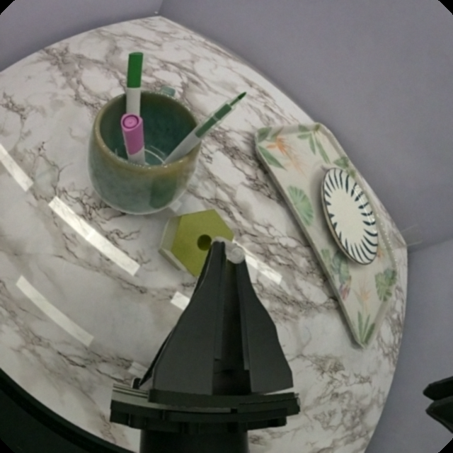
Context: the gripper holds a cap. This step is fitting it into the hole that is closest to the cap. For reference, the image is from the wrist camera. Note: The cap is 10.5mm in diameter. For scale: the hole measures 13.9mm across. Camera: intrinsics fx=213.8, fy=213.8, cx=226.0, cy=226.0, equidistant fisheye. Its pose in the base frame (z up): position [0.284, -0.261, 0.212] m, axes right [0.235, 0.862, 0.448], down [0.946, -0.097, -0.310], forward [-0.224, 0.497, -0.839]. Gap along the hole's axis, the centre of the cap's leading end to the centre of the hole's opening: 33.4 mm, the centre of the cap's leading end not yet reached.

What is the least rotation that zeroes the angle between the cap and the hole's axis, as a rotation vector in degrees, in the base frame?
[-14, -2, 4]

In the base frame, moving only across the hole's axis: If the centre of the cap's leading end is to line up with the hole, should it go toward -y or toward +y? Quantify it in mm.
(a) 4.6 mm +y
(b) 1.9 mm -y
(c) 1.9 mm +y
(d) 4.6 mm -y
a

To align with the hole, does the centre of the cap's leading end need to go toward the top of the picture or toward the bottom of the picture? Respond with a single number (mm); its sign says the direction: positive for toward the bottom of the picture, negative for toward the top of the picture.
+0.6

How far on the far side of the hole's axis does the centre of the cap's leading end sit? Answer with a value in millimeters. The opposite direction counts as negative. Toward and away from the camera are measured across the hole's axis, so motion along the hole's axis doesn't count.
-4.9

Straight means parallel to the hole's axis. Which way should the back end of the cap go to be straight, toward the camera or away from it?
Away from the camera, by 13.3°.

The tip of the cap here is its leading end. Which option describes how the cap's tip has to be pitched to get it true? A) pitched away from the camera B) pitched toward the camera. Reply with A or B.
B

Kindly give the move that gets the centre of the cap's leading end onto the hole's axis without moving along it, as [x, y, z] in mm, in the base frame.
[1.8, 4.6, -0.6]
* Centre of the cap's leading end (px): (218, 243)
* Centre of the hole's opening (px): (204, 242)
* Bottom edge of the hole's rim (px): (203, 250)
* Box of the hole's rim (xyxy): [197, 234, 212, 250]
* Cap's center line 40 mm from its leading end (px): (237, 254)
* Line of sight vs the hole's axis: 24.4°
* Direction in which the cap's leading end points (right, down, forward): [-0.27, -0.06, 0.96]
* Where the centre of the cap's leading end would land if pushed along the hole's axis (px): (199, 241)
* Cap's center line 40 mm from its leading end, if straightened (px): (254, 248)
